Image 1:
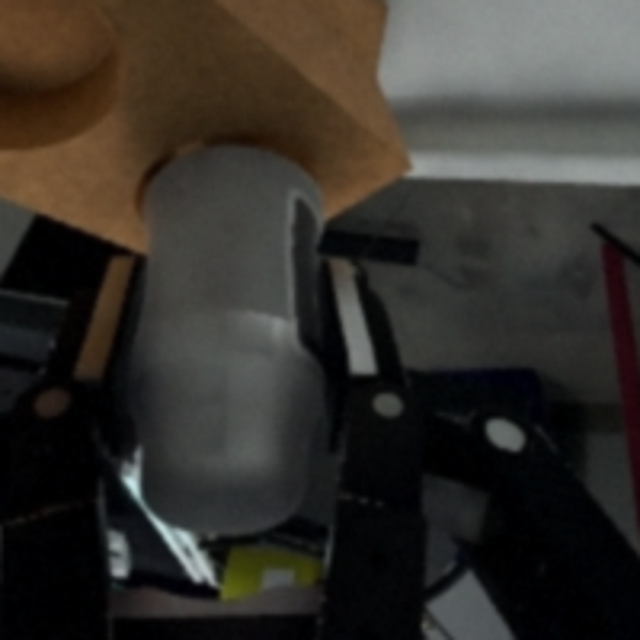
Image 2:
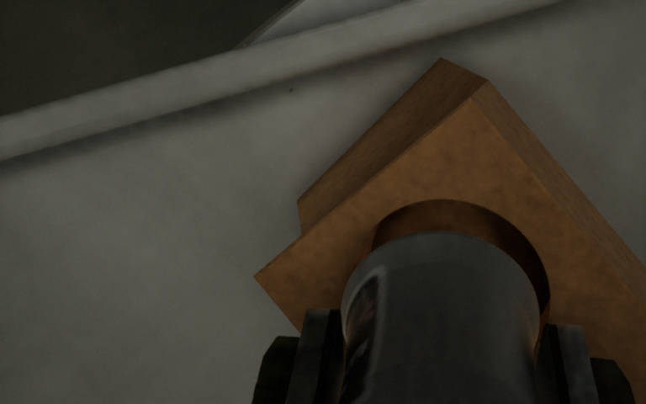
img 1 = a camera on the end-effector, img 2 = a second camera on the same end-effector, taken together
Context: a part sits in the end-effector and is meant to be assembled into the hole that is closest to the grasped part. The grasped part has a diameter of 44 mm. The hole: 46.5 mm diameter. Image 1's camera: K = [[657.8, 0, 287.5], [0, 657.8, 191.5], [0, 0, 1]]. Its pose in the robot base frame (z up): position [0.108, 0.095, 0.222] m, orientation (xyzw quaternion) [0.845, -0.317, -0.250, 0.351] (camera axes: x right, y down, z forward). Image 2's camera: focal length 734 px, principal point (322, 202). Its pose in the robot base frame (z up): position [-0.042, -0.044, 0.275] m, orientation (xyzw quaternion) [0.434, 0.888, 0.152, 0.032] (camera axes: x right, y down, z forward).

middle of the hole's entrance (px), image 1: (228, 195)
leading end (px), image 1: (234, 212)
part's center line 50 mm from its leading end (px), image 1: (226, 399)
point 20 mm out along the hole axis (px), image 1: (240, 262)
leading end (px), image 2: (438, 315)
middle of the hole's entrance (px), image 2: (446, 295)
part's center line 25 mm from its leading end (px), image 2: (438, 385)
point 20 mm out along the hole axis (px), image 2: (430, 330)
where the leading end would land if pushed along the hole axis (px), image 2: (443, 303)
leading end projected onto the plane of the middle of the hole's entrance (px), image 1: (230, 189)
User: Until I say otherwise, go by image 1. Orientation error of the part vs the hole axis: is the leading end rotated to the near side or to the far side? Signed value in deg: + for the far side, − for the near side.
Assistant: 10
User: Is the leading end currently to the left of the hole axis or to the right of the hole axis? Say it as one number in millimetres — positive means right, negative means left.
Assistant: 1
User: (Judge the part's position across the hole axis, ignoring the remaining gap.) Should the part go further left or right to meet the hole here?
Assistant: left
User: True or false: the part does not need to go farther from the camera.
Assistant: False
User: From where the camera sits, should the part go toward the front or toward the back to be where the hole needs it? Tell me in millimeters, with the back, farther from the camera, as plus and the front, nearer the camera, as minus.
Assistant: +2 mm
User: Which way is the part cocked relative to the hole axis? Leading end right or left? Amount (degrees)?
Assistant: right, 9°
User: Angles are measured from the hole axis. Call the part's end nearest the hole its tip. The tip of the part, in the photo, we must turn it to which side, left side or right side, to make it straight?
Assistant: left
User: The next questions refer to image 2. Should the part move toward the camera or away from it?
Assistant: toward
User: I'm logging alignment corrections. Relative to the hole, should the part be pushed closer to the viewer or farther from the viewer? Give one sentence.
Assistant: It should be pushed closer to the viewer.
